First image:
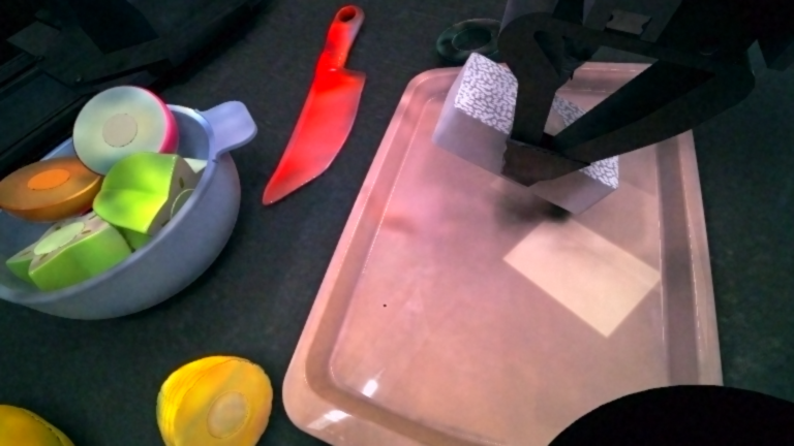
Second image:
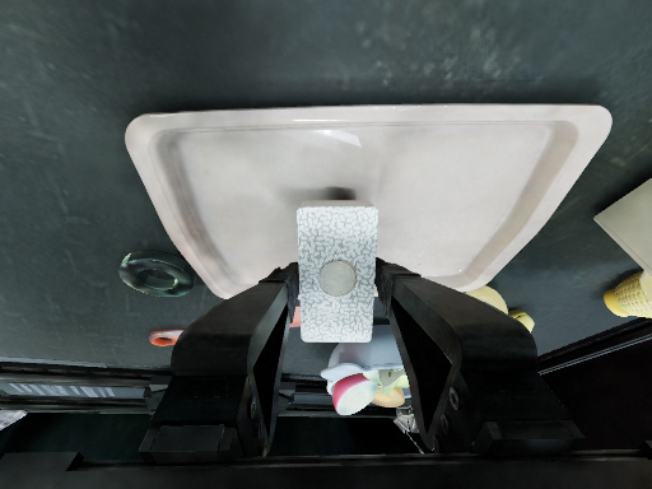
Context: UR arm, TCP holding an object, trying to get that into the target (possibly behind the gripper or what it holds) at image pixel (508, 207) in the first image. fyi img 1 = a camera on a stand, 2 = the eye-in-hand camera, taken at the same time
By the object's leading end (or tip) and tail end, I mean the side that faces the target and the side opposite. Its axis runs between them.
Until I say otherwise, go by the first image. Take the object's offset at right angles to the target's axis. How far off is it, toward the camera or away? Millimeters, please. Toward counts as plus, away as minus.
-12.8 mm
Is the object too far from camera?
Yes
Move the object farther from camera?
No
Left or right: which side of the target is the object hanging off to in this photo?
right
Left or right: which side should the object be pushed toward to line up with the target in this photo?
left
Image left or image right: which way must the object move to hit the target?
Image left
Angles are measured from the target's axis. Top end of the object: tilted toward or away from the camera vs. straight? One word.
toward
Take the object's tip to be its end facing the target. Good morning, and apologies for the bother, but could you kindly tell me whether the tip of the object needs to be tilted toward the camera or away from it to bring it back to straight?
Toward
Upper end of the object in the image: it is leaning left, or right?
right
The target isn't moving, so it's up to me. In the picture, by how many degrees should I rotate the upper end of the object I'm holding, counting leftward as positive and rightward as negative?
33°
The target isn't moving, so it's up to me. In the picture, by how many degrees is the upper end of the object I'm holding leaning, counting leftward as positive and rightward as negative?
-33°
